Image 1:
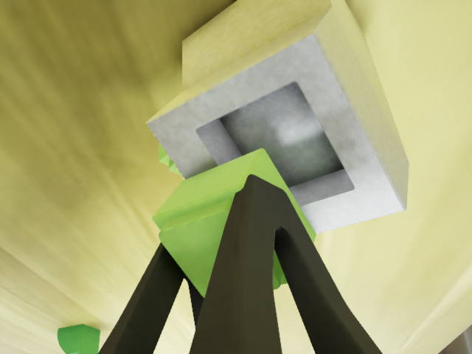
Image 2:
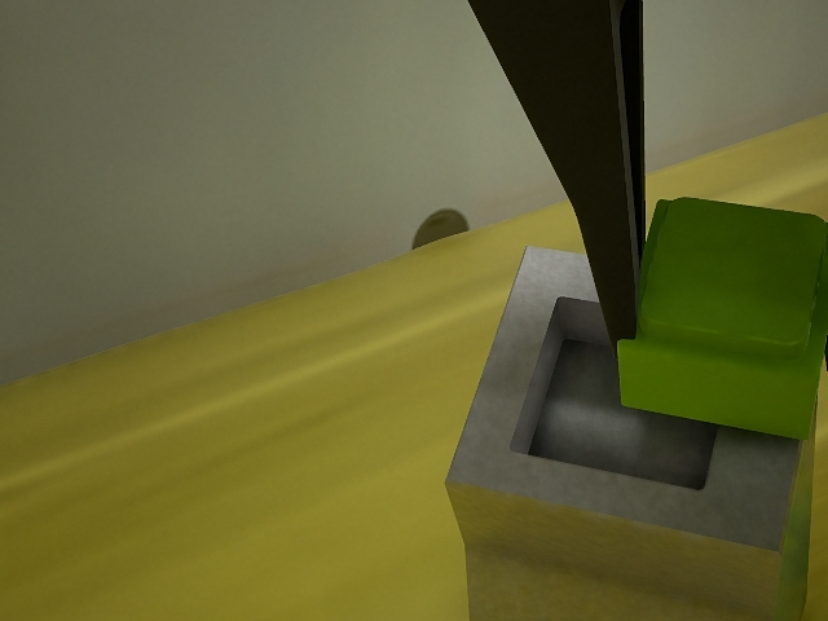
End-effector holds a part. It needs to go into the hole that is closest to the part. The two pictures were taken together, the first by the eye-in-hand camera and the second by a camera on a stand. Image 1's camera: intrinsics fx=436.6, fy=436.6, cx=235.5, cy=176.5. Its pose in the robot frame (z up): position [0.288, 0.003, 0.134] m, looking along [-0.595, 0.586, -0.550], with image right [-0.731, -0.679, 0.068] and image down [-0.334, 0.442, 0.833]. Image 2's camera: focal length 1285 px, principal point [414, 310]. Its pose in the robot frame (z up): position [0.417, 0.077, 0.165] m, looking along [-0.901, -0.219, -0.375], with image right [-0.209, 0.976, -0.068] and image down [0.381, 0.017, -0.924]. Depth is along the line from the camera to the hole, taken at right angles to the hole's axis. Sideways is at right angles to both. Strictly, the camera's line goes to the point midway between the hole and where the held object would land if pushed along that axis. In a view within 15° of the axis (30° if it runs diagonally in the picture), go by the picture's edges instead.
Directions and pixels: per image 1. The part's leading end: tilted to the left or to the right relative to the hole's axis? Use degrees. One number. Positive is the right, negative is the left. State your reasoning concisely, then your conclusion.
Leading end at [247, 207]
10 mm back along its center line: [235, 227]
If it were straight, that would be at [235, 227]
The difference has a component of 0.1 px to the left
At about 3.52 px/mm, that's 0.1 / 3.52 = 0.0 mm
Its rear end leans asin(0.0 / 10) = 0° that way
Answer: 0
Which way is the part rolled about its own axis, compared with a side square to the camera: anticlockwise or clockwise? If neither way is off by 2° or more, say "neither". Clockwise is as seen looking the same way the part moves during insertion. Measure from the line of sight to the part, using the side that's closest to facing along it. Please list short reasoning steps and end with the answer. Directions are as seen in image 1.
Across its leading end, its midline runs from [219, 165] to [272, 247]
Square to the camera, that would run from [201, 182] to [293, 233]
So it's rolled about 34° clockwise
Answer: clockwise
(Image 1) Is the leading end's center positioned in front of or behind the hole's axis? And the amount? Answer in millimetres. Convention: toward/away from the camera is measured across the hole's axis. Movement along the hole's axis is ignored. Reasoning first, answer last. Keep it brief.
Image 1: leading end at [247, 207], hole at [272, 158]
Image 2: leading end at [729, 347], hole at [626, 387]
Let g be the gap along the axis, d the offset away from image 1's camera, and s the offset to the right in image 1
s ≈ 0.5 mm
In image 1 it looks 16.7 mm out along the axis: 0.56 g + 0.83 d = 16.7
In image 2 it looks 18.5 mm across the axis (right is positive): 0.95 d - 0.31 s = 18.5
Solving: g = 0.7 mm, d = 19.6 mm
Answer: behind, 19.6 mm
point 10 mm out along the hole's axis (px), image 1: [261, 177]
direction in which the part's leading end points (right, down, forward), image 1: [0.34, -0.52, 0.78]
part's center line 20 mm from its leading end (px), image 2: [733, 280]
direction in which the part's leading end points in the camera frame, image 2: [0.17, 0.57, 0.80]
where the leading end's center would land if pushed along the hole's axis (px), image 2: [729, 349]
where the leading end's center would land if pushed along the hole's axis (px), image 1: [247, 206]
